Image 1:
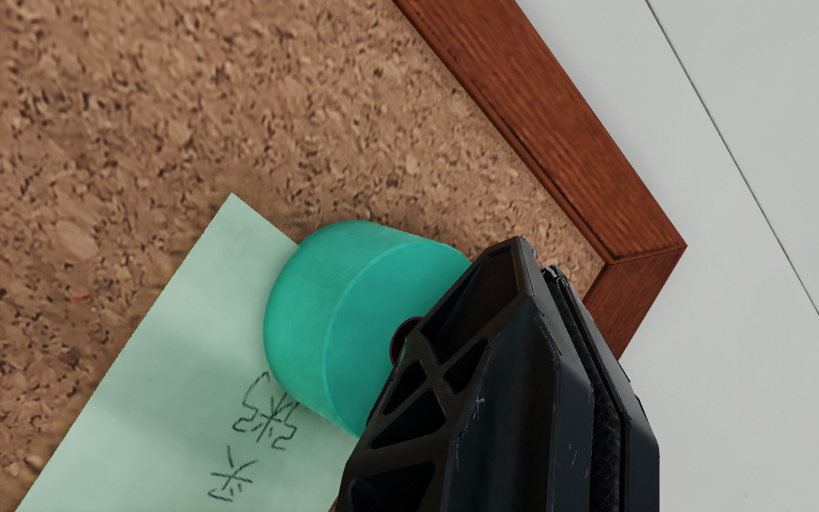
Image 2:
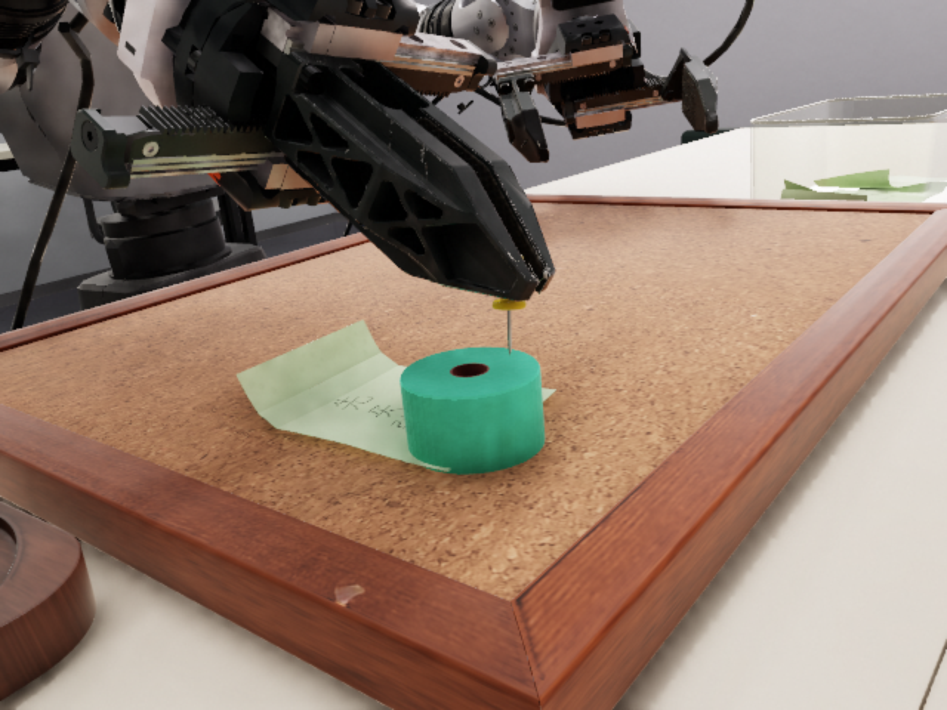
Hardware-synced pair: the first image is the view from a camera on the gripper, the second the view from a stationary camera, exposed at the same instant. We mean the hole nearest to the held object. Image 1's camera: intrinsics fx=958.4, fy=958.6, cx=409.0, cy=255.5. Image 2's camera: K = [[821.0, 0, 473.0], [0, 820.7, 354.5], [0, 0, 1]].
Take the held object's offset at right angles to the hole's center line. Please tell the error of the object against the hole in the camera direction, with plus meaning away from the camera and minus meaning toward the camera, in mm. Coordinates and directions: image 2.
-2 mm

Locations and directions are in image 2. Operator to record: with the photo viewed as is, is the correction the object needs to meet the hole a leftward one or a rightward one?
Leftward

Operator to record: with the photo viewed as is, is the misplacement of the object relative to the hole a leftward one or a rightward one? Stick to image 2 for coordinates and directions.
Rightward

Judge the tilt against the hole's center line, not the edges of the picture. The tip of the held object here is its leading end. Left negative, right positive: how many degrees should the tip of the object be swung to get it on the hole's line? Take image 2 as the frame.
3.7°

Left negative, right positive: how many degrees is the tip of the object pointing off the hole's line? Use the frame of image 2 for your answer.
-3.7°

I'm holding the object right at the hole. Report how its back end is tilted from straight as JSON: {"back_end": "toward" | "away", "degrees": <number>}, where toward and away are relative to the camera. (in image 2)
{"back_end": "away", "degrees": 9.2}

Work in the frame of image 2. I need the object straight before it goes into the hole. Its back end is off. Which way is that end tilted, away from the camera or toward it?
Away from the camera.
